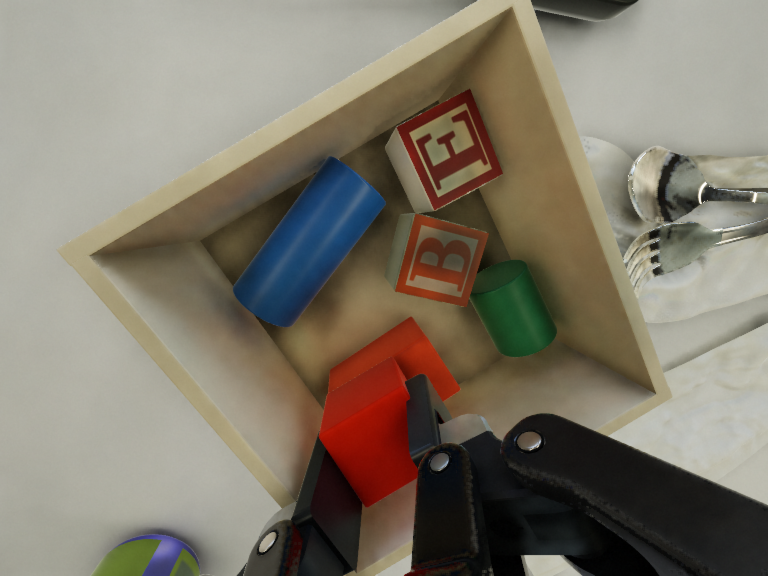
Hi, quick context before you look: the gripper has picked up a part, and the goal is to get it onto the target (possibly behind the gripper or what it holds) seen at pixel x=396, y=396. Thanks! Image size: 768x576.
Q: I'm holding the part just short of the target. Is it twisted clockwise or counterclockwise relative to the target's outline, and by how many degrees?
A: Clockwise, 4 degrees.

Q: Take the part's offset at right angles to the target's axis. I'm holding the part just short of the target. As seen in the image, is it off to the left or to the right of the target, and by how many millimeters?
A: To the left, 8.0 mm

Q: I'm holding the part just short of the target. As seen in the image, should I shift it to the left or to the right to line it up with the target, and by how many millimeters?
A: To the right, 8.0 mm

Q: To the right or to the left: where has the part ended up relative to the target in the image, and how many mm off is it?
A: To the left, 8.0 mm

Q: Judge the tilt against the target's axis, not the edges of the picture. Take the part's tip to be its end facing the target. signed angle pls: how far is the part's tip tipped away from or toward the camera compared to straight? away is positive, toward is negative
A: +6°

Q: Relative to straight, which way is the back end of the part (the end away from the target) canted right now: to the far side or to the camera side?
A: Camera side

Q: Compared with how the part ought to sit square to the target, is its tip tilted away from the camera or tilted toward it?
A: Away from the camera
